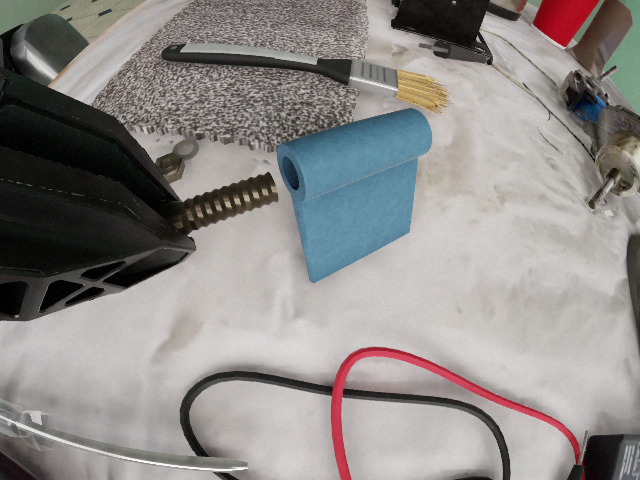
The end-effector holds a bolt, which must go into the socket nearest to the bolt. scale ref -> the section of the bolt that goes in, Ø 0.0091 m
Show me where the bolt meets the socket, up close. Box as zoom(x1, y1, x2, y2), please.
zoom(160, 80, 380, 300)
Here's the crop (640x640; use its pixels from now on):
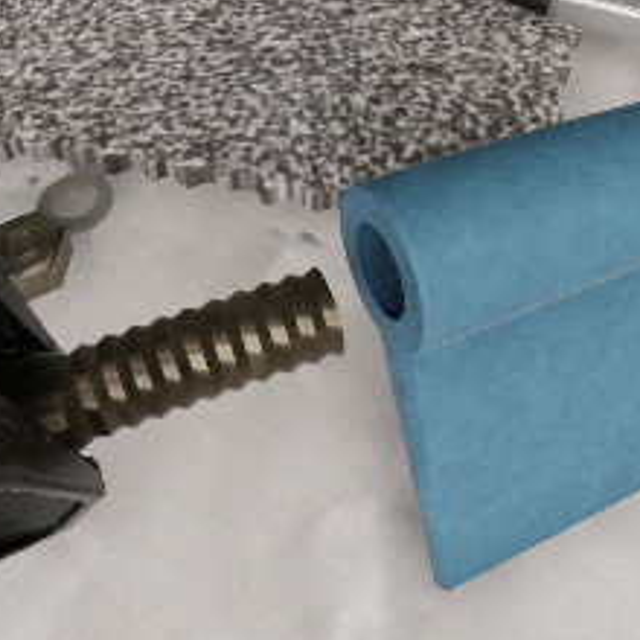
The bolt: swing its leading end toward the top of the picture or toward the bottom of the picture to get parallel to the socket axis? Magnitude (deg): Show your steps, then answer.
Leading end at (327, 311)
20 mm back along its center line: (108, 386)
If it were straight, that would be at (113, 400)
The difference has a component of 14.8 px toward the top of the picture
At about 11.91 px/mm, that's 14.8 / 11.91 = 1.2 mm
Its rear end leans asin(1.2 / 20) = 3° that way, so its leading end points toward the bottom of the picture
Answer: up, 3 degrees
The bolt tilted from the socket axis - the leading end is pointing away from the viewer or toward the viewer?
toward
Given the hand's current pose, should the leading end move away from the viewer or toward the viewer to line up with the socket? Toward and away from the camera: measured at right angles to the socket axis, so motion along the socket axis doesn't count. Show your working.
Leading end at (327, 311), socket at (379, 271)
Gap along the axis ≈ 7.4 mm
Pushed straight in, it lands at (401, 283)
Its miss has a component of 16.7 px toward the viewer
Scale that way ≈ 3.67 px/mm
Offset = 16.7 / 3.67 = 4.6 mm
Answer: away
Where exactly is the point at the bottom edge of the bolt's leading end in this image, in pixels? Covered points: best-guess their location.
(341, 357)
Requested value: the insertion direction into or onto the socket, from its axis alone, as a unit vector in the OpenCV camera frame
[0.85, -0.40, 0.34]
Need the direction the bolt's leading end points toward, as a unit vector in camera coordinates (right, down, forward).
[0.89, -0.34, 0.30]
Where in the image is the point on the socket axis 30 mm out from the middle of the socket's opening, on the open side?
(78, 393)
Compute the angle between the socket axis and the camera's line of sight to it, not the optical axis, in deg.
71 degrees
